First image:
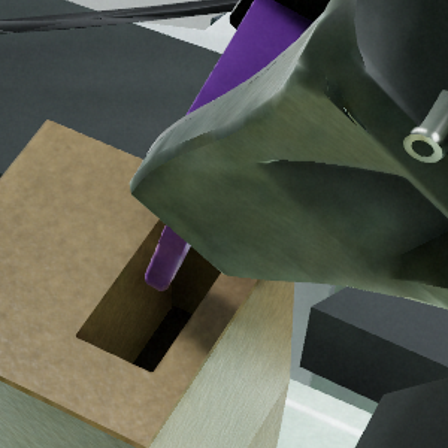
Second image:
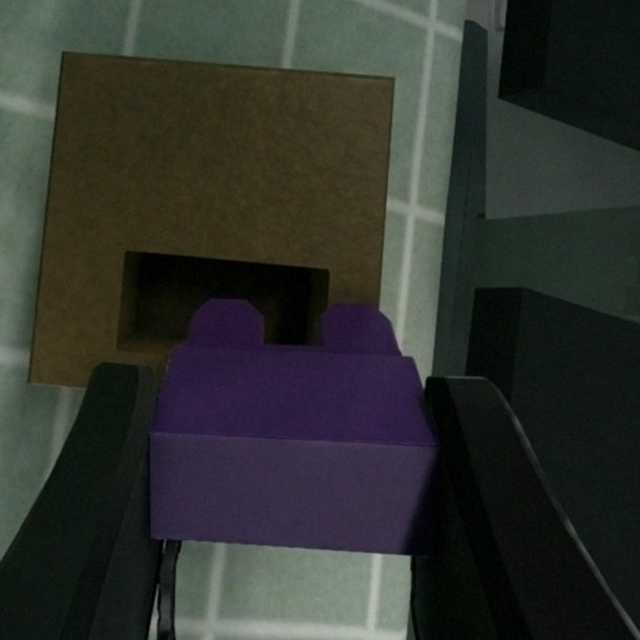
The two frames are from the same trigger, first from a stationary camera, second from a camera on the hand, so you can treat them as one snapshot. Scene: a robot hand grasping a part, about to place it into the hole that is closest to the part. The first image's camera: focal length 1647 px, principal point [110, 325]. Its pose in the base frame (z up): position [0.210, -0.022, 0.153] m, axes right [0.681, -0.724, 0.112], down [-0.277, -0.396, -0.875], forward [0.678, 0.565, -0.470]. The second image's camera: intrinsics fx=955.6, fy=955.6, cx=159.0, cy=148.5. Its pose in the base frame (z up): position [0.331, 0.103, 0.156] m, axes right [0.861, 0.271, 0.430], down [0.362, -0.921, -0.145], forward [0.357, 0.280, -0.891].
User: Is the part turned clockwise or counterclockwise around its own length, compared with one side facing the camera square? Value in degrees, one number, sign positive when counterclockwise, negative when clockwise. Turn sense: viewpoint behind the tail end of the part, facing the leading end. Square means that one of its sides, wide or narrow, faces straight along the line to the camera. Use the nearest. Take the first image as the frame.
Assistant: -5
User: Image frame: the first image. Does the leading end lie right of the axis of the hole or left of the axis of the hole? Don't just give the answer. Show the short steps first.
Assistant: Leading end at [185, 232], hole at [160, 287]
Gap along the axis ≈ 3.3 mm
Pushed straight in, it lands at [185, 245]
Its miss has a component of 27.5 px right
Scale that way ≈ 6.23 px/mm
Offset = 27.5 / 6.23 = 4.4 mm
Answer: Right
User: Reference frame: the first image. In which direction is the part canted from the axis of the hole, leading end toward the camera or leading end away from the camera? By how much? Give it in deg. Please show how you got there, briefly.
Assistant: Leading end at [185, 232]
10 mm back along its center line: [198, 204]
If it were straight, that would be at [183, 193]
The difference has a component of 9.6 px toward the camera
At about 5.06 px/mm, that's 9.6 / 5.06 = 1.9 mm
Its tail end leans asin(1.9 / 10) = 11° that way, so its leading end points away from the camera
Answer: Away, 11 degrees
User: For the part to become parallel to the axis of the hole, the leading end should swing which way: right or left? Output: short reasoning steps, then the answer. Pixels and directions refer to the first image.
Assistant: Leading end at [185, 232]
10 mm back along its center line: [198, 204]
If it were straight, that would be at [183, 193]
The difference has a component of 14.0 px right
At about 6.46 px/mm, that's 14.0 / 6.46 = 2.2 mm
Its tail end leans asin(2.2 / 10) = 13° that way, so its leading end points left
Answer: Right
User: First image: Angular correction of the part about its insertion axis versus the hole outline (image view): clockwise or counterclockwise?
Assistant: clockwise
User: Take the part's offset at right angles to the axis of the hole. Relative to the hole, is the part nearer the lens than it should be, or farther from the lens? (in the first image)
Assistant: Farther
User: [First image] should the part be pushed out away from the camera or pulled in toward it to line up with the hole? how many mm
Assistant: pulled in toward the camera, 8.2 mm
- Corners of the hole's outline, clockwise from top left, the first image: [167, 207], [243, 240], [152, 373], [74, 336]
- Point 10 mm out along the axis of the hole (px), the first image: [157, 249]
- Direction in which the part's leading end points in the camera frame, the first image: [-0.16, 0.39, 0.91]
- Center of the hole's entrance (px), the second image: [222, 309]
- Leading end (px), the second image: [290, 313]
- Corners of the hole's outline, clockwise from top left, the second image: [125, 250], [330, 269], [322, 371], [115, 350]
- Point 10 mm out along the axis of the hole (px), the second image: [222, 314]
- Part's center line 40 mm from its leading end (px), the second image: [291, 455]
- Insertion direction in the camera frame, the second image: [0.06, 0.11, 0.99]
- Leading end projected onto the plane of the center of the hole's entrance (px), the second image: [288, 311]
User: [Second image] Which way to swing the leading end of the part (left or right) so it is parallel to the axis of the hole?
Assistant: Left
